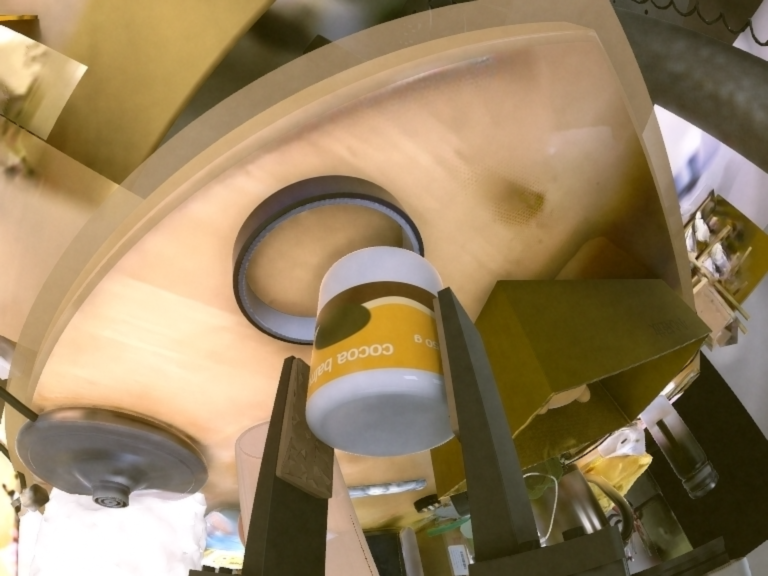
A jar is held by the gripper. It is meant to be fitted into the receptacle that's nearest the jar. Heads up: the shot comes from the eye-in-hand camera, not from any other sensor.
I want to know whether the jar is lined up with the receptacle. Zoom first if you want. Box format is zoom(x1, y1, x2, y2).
zoom(230, 120, 610, 500)
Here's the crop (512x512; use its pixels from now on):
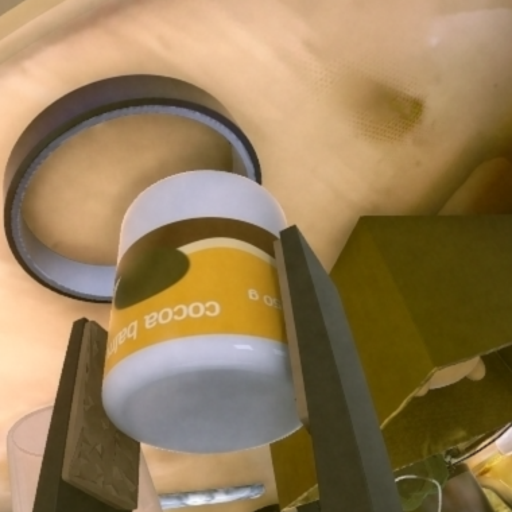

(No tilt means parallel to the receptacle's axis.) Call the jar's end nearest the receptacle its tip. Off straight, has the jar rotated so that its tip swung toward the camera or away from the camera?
Away from the camera

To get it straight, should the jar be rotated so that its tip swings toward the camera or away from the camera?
Toward the camera

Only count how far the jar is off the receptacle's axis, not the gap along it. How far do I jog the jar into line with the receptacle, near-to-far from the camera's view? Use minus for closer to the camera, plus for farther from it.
-9.5 mm

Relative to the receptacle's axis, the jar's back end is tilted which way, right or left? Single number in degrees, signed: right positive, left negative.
-14.8

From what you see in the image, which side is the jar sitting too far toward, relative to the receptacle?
The right

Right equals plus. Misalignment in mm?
16.5 mm

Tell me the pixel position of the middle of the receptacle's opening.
(138, 217)

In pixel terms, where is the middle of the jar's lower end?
(204, 234)

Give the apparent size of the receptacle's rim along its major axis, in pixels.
234

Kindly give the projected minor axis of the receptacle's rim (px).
175

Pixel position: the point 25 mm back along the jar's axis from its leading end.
(207, 299)

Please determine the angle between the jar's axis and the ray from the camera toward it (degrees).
43.8

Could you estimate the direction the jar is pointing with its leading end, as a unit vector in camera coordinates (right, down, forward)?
[-0.04, -0.68, 0.73]

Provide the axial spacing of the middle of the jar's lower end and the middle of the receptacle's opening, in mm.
7.7

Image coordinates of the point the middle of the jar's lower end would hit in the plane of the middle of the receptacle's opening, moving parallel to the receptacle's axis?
(196, 218)

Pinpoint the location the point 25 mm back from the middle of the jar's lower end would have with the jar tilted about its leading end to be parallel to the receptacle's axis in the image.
(232, 296)

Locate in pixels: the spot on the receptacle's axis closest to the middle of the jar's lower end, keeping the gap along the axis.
(143, 234)
